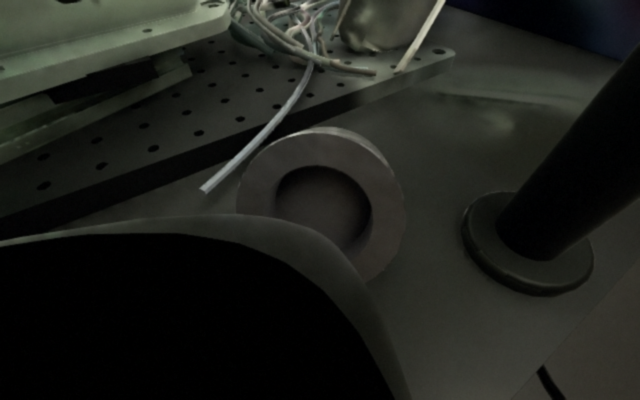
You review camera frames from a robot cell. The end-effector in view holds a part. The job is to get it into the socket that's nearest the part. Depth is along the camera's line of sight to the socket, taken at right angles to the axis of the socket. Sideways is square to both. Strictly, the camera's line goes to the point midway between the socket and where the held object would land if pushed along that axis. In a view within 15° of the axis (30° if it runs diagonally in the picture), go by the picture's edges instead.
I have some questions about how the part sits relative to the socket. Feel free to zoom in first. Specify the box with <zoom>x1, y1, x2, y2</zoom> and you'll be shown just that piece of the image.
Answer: <zoom>50, 10, 440, 400</zoom>
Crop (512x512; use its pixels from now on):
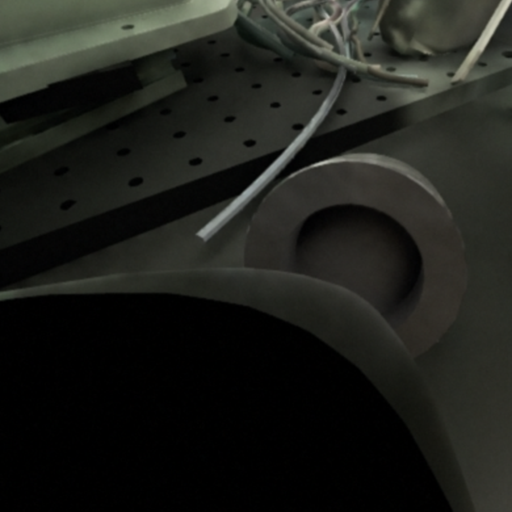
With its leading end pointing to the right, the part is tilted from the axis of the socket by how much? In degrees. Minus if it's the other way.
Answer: 6.3
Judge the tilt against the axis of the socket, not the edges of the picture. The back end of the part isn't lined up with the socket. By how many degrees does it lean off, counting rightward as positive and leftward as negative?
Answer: -6.3°
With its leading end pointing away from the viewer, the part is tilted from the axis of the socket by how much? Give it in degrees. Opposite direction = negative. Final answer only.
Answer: 8.5
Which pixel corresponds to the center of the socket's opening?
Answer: (350, 276)
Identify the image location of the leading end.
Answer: (315, 364)
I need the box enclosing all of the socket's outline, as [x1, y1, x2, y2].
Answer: [280, 204, 424, 340]
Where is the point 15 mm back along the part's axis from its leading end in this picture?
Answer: (272, 428)
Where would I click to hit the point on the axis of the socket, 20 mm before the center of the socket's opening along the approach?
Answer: (334, 316)
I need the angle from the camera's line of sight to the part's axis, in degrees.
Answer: 29.7°
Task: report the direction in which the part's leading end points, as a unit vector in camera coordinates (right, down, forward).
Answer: [0.18, -0.12, 0.98]
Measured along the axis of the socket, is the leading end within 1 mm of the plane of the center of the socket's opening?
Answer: no
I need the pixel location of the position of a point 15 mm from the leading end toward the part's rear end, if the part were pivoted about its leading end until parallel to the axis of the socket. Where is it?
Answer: (280, 452)
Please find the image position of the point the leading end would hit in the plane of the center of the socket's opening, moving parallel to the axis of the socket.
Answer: (350, 275)
